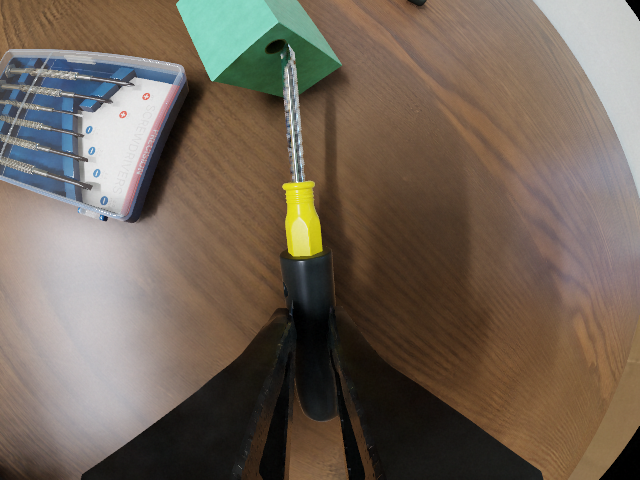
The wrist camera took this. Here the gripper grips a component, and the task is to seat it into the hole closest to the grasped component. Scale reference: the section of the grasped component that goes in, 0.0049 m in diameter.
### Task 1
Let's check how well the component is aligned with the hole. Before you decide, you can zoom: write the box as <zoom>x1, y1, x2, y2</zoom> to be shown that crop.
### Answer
<zoom>250, 30, 380, 160</zoom>
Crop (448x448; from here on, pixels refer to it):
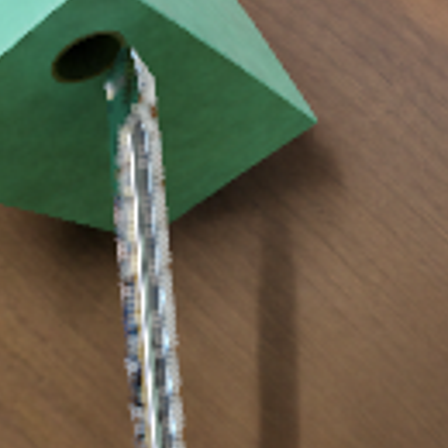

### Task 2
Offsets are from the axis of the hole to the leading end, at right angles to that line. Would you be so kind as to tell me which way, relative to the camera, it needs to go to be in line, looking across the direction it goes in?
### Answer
Toward the camera

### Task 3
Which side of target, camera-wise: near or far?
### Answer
Far.

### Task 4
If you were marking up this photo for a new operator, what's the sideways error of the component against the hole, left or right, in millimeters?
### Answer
Right, 3.7 mm

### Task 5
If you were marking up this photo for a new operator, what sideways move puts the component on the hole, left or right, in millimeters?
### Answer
Left, 3.7 mm

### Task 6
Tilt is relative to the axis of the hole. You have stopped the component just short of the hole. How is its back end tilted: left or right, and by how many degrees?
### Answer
Left, 23°

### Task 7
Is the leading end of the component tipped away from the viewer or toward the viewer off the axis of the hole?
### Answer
Toward

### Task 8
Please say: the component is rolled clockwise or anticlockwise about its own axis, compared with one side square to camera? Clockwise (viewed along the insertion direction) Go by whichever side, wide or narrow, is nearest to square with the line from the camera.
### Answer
Anticlockwise

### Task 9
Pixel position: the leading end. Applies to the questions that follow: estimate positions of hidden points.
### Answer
[127, 47]

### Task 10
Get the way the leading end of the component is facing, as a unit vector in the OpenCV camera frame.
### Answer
[-0.09, -0.97, -0.24]

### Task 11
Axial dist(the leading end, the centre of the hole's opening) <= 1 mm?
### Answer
Yes

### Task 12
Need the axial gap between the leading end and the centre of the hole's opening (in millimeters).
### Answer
0.6

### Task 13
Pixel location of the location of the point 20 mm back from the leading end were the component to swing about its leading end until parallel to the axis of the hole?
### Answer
[222, 203]

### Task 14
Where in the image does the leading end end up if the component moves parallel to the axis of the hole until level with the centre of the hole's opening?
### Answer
[124, 43]

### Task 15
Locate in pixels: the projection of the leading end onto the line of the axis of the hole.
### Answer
[91, 61]

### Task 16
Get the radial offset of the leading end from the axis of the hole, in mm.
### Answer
3.8
